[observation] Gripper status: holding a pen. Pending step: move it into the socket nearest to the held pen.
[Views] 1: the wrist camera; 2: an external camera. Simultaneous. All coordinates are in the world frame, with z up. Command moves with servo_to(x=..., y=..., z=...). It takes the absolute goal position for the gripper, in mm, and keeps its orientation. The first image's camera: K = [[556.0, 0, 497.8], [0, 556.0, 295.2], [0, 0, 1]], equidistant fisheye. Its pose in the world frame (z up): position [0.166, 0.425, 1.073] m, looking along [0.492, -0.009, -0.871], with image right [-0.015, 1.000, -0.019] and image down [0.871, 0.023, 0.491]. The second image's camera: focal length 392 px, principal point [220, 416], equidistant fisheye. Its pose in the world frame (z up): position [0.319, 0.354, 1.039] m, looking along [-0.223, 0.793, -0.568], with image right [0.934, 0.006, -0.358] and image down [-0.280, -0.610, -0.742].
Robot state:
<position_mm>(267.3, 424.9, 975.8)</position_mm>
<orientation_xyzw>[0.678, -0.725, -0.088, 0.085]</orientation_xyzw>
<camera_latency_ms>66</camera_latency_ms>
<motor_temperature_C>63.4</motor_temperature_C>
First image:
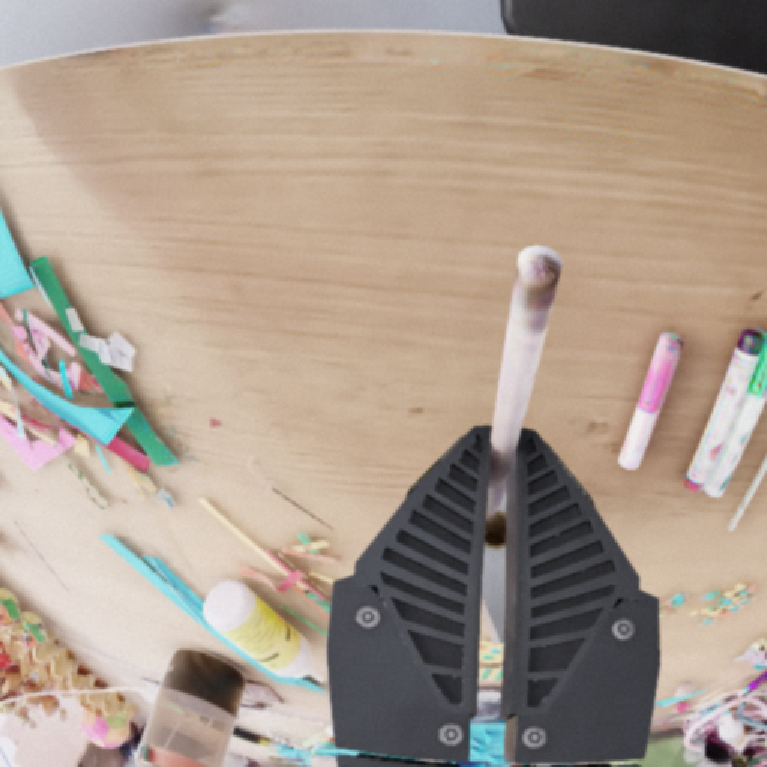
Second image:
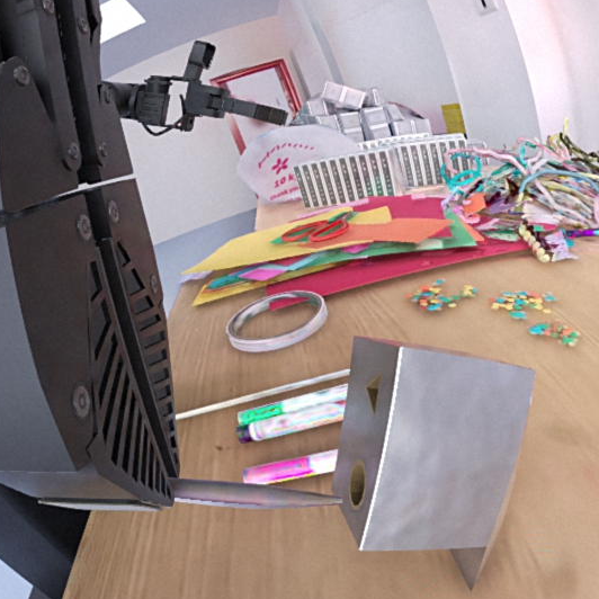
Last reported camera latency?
66 ms

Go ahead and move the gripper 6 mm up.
servo_to(x=267.3, y=424.9, z=981.8)

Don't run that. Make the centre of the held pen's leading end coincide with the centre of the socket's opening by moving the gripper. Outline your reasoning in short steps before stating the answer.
Now at (267.3, 424.9, 975.8)
Move by (5.4, 2.8, 1.5)
x: 267.3 + 5.4 = 272.7
y: 424.9 + 2.8 = 427.7
z: 975.8 + 1.5 = 977.3
So: servo_to(x=272.7, y=427.7, z=977.3)
